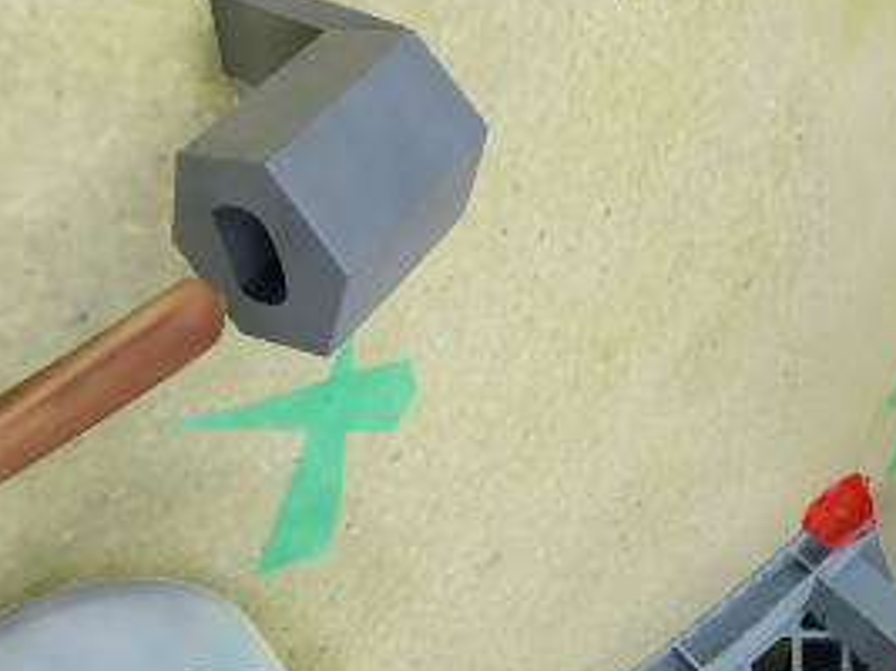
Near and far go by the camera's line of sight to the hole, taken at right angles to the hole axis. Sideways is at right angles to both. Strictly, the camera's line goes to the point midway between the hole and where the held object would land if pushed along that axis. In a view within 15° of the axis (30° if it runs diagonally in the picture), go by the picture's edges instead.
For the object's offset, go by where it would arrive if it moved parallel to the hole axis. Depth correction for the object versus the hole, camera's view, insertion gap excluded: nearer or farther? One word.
nearer
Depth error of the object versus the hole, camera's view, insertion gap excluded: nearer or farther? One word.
farther
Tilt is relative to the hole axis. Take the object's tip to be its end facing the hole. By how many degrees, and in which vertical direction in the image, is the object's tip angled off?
7° down
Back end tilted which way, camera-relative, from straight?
Away from the camera.
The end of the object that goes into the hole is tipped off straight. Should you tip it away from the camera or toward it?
away
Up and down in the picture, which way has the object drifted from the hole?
Down
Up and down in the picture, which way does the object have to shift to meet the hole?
Up
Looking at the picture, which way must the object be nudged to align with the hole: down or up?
Up
